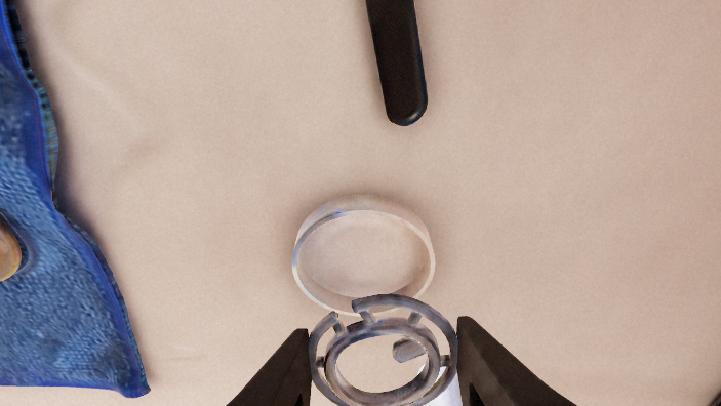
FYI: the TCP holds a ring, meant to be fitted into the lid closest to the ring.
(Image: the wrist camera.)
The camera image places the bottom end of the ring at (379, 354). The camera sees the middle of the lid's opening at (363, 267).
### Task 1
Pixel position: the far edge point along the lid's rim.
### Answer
(365, 313)

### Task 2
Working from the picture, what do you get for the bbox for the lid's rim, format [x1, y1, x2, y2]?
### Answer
[296, 214, 430, 313]

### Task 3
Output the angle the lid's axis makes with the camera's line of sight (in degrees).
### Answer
44°

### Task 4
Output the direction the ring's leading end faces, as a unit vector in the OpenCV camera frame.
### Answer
[0.03, -0.42, 0.91]

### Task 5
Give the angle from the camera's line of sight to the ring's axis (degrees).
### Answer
46°

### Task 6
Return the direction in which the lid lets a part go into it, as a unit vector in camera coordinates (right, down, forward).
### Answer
[0.02, -0.54, 0.84]

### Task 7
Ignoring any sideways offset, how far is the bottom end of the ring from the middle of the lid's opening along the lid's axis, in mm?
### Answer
37.0 mm

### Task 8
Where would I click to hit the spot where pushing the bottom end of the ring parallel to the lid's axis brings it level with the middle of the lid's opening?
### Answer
(374, 255)

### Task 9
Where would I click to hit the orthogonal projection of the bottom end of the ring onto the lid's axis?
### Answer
(364, 367)

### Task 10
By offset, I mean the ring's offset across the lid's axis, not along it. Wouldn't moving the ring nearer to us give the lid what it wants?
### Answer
No

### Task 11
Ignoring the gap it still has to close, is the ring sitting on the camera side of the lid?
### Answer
Yes

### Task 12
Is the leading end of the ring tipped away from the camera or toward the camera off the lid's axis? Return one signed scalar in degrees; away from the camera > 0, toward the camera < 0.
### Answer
8

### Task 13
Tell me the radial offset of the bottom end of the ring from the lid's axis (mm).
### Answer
6.7 mm
